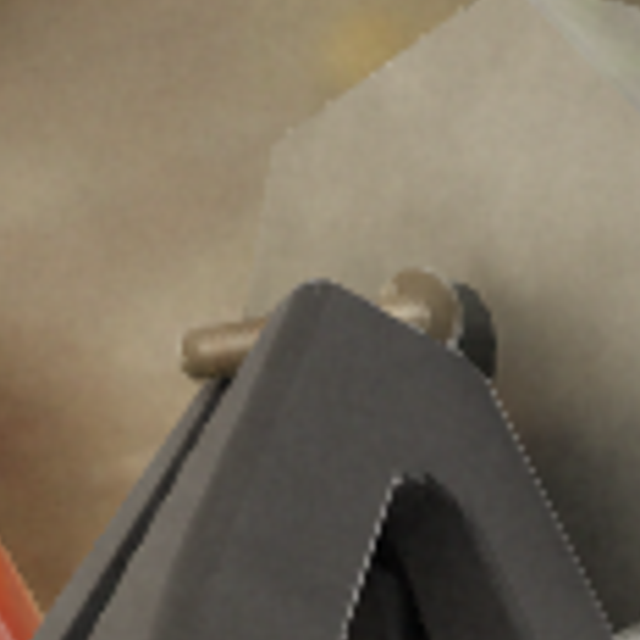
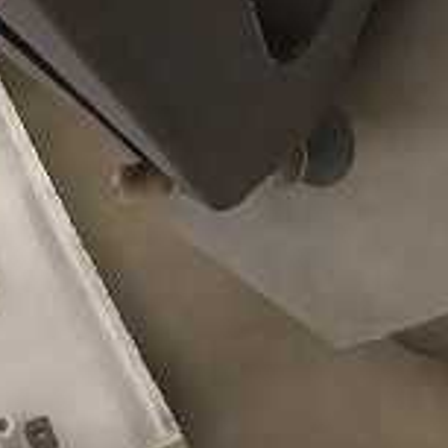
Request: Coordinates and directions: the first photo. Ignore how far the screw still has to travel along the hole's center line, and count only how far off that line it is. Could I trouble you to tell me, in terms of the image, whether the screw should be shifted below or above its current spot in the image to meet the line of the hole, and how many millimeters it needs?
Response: Below, 2.9 mm
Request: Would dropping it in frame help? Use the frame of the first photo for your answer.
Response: Yes
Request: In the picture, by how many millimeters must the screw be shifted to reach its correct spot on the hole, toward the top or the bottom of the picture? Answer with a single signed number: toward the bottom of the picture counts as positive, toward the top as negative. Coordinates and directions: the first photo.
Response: +2.9 mm
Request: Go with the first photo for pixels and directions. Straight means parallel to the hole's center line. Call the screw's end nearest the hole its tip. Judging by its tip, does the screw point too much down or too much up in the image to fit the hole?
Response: up
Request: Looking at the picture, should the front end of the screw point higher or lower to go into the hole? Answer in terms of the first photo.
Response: lower
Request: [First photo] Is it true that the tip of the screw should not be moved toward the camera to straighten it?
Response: No
